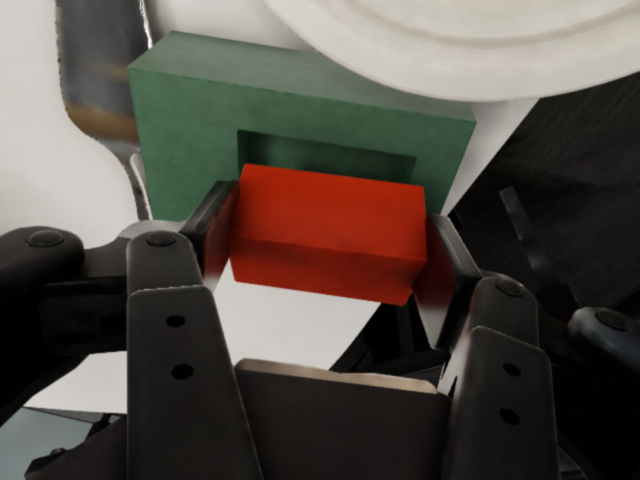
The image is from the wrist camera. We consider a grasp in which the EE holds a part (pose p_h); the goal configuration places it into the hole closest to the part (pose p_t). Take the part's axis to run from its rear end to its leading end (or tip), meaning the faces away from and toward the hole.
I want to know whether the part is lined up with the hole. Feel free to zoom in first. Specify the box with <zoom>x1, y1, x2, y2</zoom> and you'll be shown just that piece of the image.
<zoom>180, 30, 510, 360</zoom>
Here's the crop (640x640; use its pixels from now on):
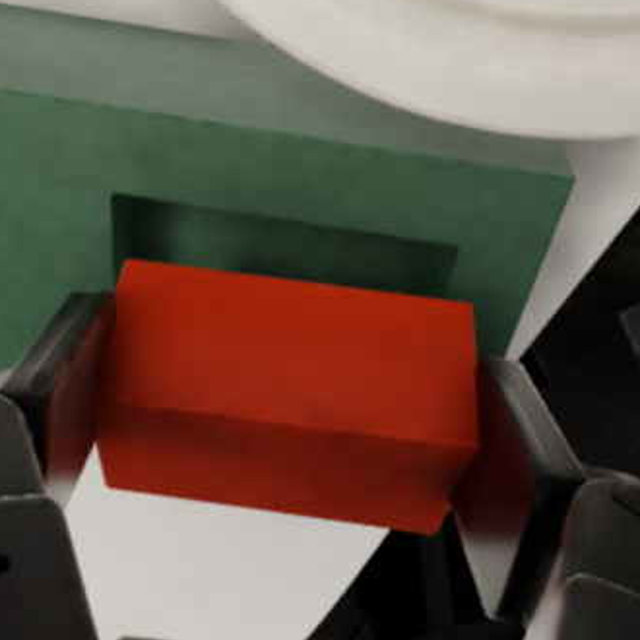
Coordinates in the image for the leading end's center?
(290, 333)
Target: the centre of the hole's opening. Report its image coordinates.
(274, 297)
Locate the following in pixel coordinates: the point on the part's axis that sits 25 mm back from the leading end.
(277, 451)
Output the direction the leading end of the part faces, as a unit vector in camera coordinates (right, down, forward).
[0.10, -0.81, 0.58]
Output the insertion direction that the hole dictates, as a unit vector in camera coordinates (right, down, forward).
[0.08, -0.65, 0.75]
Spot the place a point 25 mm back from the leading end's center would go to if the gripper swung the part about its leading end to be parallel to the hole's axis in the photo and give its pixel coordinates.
(280, 428)
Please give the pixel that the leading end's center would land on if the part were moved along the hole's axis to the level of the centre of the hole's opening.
(294, 304)
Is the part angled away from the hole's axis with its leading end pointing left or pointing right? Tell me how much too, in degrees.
0°
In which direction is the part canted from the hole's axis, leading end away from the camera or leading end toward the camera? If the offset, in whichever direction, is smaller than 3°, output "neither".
toward
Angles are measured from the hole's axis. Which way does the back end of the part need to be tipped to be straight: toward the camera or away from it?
The back end needs to be tipped toward the camera.
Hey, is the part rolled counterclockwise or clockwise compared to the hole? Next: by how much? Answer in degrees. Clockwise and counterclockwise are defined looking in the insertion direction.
counterclockwise, 1°
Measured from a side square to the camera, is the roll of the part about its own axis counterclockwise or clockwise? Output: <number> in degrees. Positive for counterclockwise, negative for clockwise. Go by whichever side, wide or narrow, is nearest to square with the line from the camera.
-1
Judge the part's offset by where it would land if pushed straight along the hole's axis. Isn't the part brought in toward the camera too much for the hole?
No
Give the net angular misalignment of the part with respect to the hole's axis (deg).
13°
